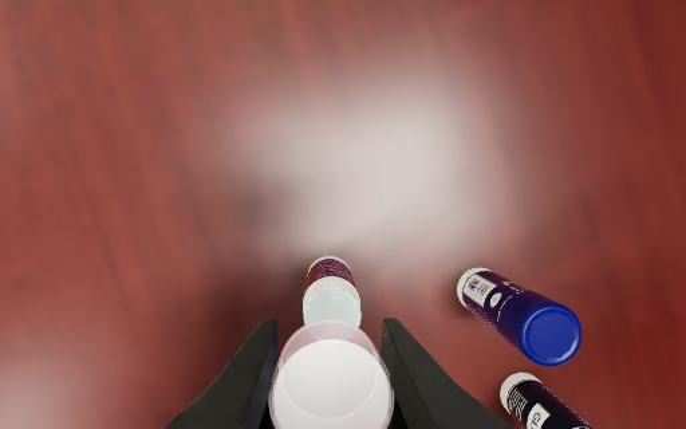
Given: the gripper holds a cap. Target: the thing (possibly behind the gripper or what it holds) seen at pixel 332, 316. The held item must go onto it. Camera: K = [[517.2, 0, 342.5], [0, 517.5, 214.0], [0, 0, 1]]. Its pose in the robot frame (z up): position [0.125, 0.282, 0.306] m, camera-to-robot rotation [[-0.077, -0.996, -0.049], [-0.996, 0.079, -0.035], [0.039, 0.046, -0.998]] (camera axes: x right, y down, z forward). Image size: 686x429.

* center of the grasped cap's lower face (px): [329, 370]
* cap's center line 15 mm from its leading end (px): [330, 386]
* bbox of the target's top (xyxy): [303, 287, 361, 344]
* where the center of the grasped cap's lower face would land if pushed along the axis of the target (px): [326, 304]

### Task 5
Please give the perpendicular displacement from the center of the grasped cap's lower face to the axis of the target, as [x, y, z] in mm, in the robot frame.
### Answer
[-4.8, -1.8, 0.0]

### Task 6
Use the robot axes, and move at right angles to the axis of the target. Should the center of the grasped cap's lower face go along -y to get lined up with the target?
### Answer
yes

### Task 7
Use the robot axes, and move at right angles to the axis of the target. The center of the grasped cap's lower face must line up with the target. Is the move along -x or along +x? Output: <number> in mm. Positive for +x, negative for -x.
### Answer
-4.8

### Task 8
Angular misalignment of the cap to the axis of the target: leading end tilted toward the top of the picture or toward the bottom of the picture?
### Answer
down

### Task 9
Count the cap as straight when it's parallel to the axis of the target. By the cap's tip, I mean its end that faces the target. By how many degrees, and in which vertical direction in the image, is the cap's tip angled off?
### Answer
6.1° down

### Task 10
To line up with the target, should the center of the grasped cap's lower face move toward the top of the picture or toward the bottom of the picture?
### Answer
down

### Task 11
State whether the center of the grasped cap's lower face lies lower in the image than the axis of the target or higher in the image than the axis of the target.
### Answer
higher

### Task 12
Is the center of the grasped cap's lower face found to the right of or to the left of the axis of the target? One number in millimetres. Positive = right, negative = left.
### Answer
-2.1

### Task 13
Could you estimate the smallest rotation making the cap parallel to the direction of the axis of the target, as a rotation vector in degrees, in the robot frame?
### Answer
[-1, -6, 0]
